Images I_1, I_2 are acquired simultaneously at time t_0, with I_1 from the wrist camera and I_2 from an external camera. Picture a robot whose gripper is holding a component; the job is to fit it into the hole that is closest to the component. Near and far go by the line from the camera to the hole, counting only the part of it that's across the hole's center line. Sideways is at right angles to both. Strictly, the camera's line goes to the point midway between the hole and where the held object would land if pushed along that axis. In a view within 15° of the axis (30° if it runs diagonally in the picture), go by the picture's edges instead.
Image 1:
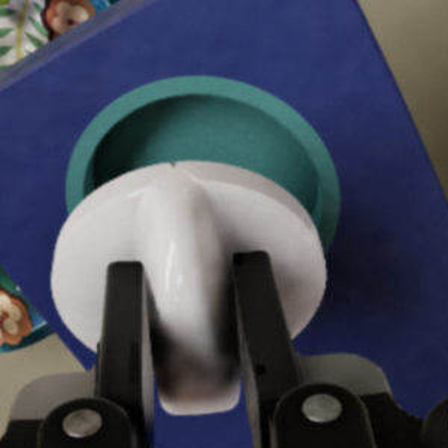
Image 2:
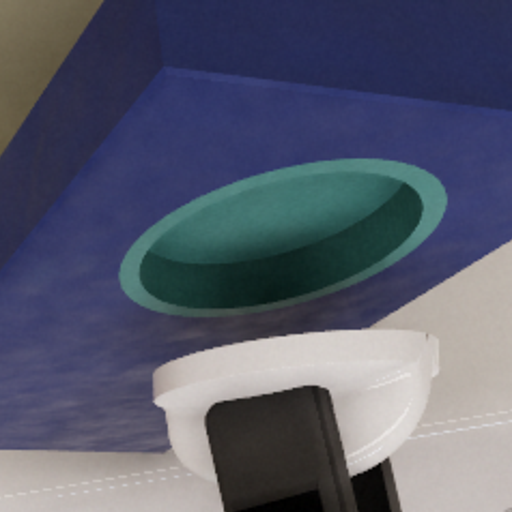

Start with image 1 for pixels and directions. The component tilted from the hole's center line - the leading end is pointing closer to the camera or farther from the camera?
Closer
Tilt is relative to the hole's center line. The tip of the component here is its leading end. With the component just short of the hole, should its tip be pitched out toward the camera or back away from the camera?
Back away from the camera
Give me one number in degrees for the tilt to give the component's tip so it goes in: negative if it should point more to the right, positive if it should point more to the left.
-8.5°
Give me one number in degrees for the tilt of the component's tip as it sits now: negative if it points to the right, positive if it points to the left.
+8.5°
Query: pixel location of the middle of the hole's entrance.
[201, 206]
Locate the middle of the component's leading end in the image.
[188, 270]
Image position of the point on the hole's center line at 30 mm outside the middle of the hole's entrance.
[188, 290]
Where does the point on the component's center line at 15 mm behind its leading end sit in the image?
[191, 330]
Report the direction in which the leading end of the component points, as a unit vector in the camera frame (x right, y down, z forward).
[-0.03, -0.66, 0.75]
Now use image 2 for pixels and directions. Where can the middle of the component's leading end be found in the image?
[288, 361]
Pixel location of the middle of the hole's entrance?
[274, 248]
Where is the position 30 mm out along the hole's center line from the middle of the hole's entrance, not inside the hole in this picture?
[296, 392]
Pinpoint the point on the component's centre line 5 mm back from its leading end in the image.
[289, 387]
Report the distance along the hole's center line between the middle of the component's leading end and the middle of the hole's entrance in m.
0.0236 m
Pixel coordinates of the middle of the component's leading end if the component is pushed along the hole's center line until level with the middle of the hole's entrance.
[272, 248]
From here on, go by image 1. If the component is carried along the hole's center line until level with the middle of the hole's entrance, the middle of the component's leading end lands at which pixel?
[198, 207]
